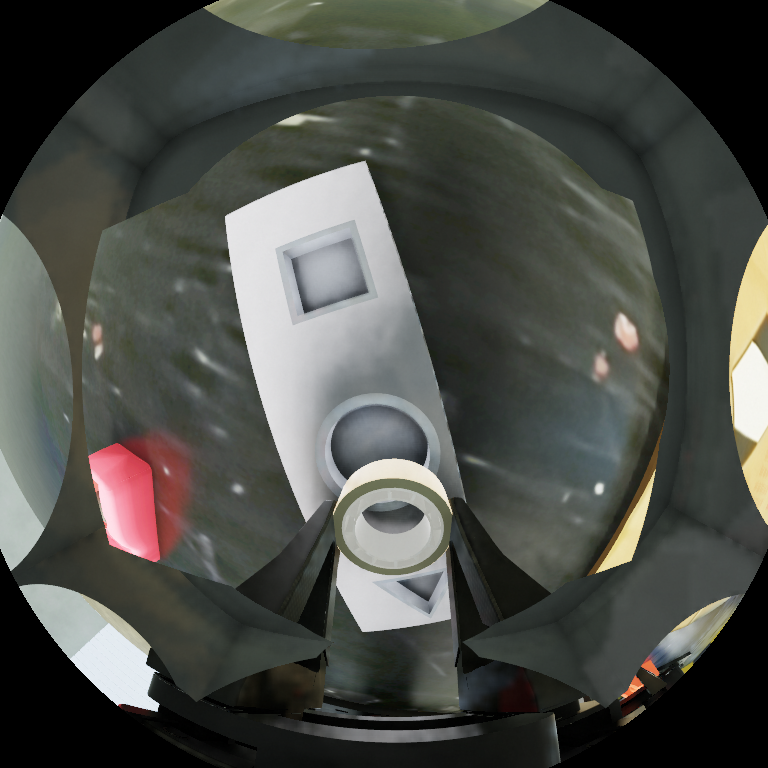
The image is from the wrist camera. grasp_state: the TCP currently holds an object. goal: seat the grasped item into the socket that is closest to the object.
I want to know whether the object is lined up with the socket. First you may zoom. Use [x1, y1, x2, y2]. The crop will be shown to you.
[250, 380, 520, 650]
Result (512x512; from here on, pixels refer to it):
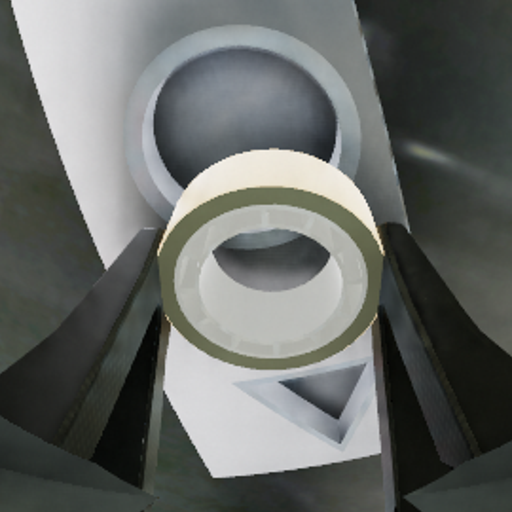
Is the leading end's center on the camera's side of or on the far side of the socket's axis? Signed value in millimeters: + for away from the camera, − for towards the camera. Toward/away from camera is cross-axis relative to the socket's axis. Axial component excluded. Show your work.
Leading end at (271, 242), socket at (240, 144)
Gap along the axis ≈ 9.8 mm
Pushed straight in, it lands at (273, 221)
Its miss has a component of 71.4 px away from the camera
Scale that way ≈ 4.17 px/mm
Offset = 71.4 / 4.17 = 17.1 mm
So: +17.1
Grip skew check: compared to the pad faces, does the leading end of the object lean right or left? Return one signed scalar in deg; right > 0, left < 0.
0
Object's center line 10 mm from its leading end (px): (271, 267)
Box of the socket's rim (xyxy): [142, 45, 341, 233]
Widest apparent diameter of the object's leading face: 203 px
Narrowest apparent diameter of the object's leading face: 171 px
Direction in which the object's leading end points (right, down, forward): [0.04, -0.09, 1.00]
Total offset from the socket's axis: 19.5 mm
